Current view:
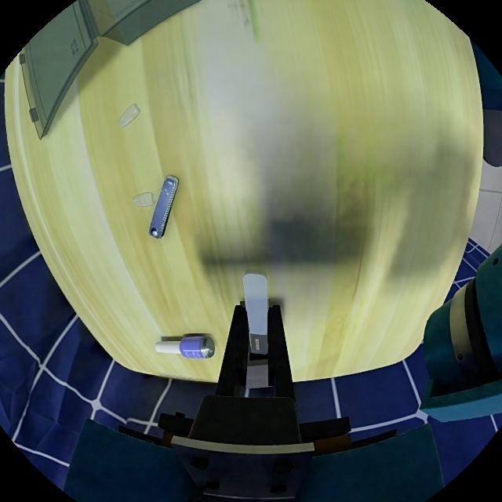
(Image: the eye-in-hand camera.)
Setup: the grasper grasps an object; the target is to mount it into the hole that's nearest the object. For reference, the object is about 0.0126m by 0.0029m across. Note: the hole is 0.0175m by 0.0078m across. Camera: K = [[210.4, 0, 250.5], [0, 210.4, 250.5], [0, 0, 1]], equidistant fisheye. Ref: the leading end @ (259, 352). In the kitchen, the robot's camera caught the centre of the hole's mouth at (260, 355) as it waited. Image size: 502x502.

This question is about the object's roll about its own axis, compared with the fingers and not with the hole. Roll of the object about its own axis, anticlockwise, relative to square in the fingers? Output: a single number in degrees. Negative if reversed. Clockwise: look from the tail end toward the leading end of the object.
-7

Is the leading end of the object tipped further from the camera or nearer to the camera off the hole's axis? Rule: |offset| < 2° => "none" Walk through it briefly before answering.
If it were straight, the object would be seen about 33° from end-on
It's seen about 25° from end-on
Its tail end leans 33 - 25 = 8° nearer to the camera, so its leading end points further from the camera
=> further

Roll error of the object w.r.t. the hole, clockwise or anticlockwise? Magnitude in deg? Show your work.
Across its leading end, its midline runs from (251, 351) to (267, 353)
Matched to the hole, that would run from (251, 352) to (267, 351)
So it's rolled about 12° clockwise
=> 12° clockwise

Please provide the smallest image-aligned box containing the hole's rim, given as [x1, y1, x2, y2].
[249, 350, 271, 360]

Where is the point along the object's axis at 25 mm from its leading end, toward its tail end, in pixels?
(258, 337)

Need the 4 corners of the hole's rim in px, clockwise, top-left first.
(249, 352), (270, 350), (271, 358), (249, 360)

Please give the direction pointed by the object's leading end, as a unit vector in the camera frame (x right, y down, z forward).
[0.05, 0.79, 0.61]

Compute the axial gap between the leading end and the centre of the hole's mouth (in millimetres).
5.1

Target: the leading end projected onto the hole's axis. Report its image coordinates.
(259, 352)

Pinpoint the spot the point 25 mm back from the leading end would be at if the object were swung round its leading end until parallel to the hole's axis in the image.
(257, 333)

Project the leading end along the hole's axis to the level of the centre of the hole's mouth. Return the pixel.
(259, 355)
